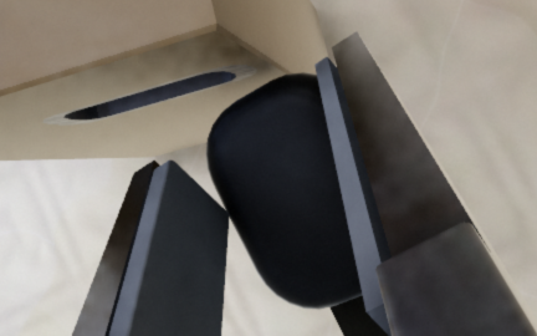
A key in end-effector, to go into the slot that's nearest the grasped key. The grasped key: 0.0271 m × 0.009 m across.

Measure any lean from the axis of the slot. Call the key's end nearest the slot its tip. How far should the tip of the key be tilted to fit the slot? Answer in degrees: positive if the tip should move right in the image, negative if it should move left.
+13°
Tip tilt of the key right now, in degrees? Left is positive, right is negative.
+13°
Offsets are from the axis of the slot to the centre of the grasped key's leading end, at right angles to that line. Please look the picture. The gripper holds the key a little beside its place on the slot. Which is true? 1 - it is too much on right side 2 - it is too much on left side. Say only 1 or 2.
1
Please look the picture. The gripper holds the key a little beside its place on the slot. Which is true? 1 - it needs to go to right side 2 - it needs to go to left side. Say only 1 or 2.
2
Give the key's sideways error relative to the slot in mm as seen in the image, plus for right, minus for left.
+16.3 mm
